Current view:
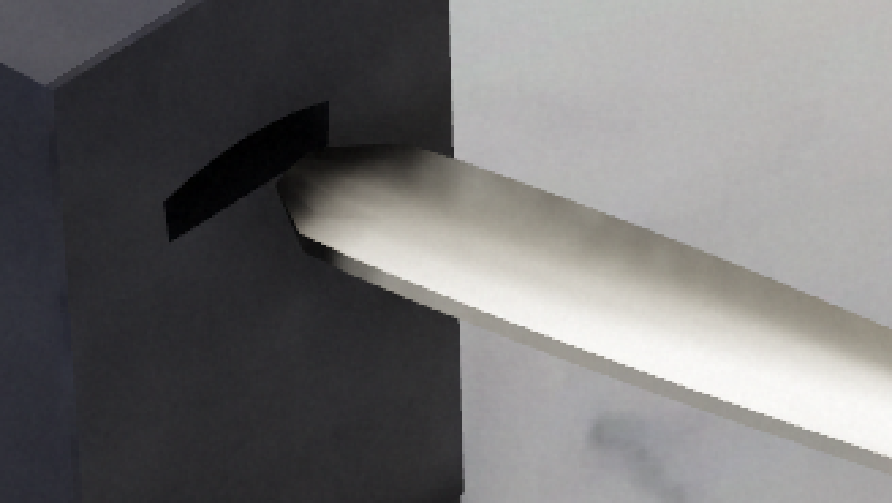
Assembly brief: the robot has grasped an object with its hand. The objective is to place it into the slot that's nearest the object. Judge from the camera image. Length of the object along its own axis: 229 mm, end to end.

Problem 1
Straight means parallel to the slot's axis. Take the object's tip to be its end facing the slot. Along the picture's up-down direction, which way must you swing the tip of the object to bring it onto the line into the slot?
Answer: Upward
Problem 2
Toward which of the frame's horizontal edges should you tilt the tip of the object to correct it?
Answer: Toward the top edge
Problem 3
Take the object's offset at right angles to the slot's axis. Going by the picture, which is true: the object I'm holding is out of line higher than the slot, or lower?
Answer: higher
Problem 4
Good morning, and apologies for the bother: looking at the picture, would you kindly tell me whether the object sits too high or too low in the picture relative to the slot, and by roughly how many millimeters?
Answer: Too high, by 1 mm
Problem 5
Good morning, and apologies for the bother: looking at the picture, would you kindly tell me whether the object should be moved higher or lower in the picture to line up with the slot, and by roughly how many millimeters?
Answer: Lower, by 1 mm
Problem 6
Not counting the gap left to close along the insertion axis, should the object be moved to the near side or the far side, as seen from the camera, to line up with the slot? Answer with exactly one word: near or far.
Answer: near
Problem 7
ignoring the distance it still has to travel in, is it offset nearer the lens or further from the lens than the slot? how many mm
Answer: further from the lens, 2 mm
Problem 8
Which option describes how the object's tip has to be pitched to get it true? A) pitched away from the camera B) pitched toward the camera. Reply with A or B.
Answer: A
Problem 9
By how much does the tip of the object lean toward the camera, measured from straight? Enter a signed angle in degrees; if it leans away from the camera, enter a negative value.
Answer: 7°
